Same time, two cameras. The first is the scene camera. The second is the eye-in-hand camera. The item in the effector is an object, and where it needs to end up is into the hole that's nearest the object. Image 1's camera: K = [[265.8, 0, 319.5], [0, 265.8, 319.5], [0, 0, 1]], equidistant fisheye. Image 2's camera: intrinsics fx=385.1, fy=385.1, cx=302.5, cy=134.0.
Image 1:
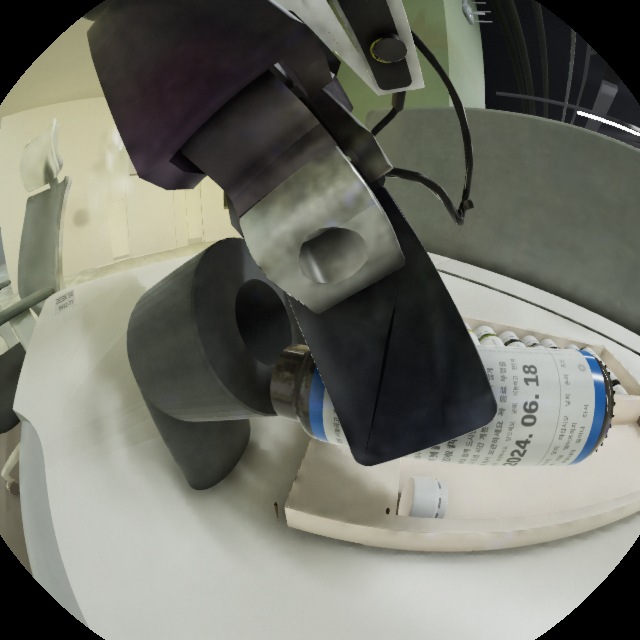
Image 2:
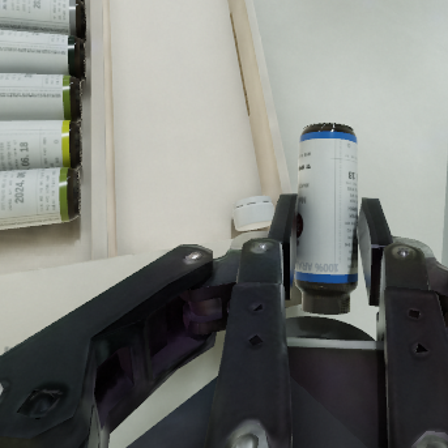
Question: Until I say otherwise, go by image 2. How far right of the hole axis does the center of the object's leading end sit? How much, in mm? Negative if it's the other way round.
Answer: 5.0
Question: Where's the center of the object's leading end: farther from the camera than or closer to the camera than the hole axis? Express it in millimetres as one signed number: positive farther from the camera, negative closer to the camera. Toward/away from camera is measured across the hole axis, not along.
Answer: 17.3
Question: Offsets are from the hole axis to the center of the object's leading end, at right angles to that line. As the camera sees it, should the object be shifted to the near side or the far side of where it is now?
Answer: the near side
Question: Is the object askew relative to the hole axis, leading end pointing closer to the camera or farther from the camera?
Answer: closer
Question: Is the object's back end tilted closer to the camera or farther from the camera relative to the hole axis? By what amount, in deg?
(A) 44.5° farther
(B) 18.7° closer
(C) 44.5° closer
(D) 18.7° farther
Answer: D
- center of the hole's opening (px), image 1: [266, 321]
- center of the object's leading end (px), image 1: [292, 381]
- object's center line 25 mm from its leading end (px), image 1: [396, 397]
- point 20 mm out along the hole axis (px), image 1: [331, 300]
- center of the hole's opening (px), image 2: [310, 357]
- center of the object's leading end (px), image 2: [325, 309]
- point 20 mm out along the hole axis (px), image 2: [311, 299]
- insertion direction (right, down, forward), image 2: [-0.01, 1.00, 0.08]
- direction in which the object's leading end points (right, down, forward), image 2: [-0.03, 0.97, -0.25]
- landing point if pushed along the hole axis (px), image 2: [325, 328]
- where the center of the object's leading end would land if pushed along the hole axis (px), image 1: [268, 385]
